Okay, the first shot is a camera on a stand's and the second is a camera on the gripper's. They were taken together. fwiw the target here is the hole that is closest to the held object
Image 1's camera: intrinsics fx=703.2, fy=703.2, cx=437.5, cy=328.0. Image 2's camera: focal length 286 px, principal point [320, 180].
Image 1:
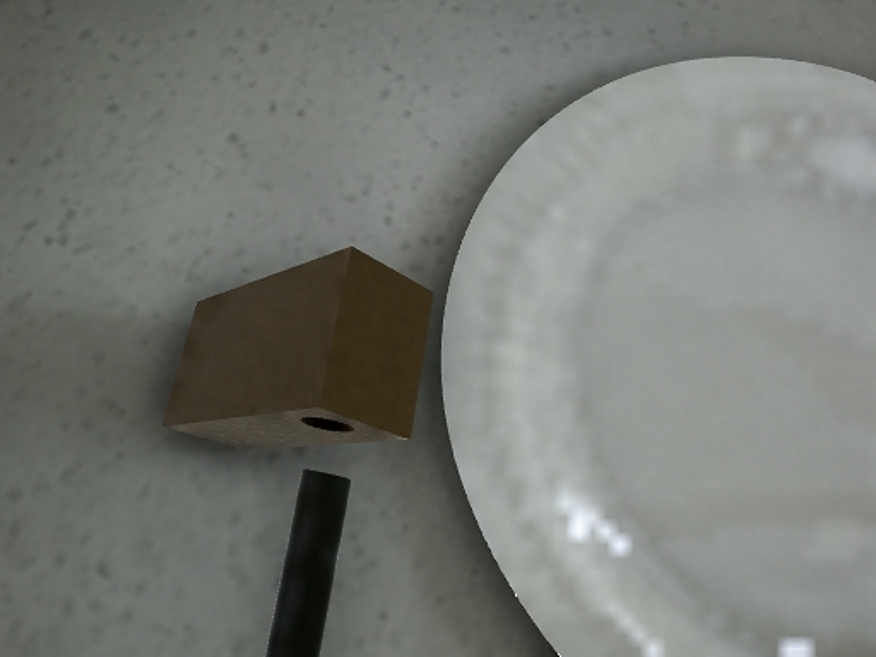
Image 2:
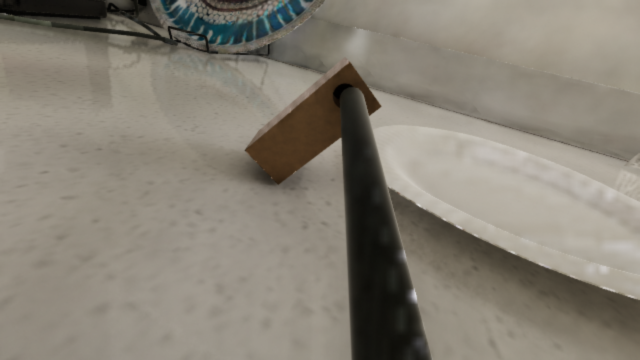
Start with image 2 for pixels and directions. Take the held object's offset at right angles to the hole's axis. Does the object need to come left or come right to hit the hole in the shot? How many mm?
Left, 2.1 mm
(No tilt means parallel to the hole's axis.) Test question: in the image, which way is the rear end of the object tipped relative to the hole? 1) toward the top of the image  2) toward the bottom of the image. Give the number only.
2
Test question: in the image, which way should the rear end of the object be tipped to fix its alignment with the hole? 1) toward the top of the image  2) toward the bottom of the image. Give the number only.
1
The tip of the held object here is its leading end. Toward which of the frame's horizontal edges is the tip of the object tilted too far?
Toward the top edge
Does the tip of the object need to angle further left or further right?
Further left
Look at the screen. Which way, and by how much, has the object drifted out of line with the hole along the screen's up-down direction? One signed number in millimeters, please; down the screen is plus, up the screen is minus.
-0.7 mm
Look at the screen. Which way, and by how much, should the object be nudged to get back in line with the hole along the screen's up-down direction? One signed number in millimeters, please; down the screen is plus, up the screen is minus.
+0.7 mm
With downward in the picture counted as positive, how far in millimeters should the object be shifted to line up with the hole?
+0.7 mm
